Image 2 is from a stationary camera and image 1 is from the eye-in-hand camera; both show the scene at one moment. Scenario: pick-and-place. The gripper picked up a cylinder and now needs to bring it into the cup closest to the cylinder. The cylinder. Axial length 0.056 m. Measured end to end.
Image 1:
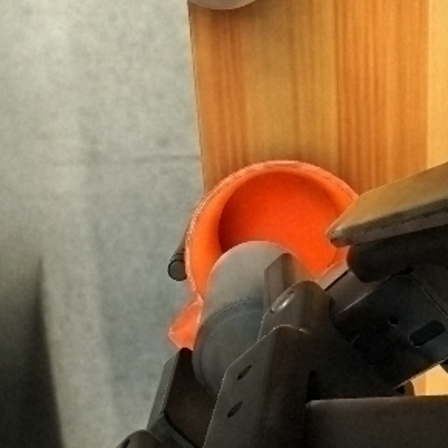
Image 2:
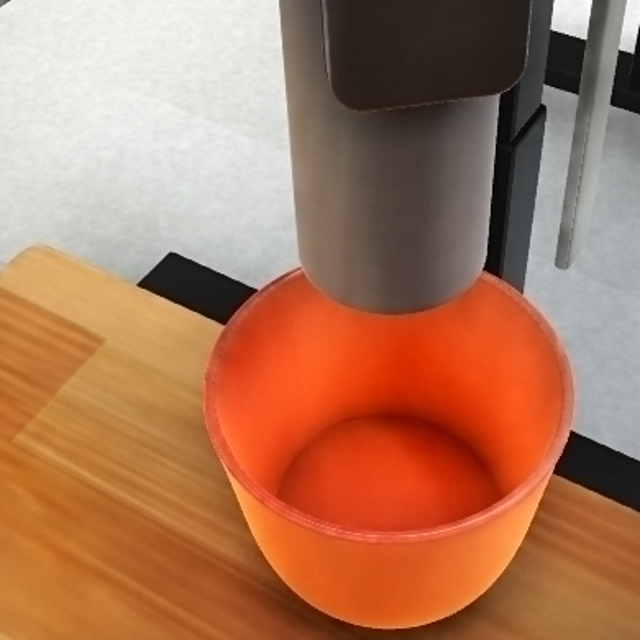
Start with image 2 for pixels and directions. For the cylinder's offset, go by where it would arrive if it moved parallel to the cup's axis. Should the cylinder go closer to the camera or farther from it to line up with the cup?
Closer
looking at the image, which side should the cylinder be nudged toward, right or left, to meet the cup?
left
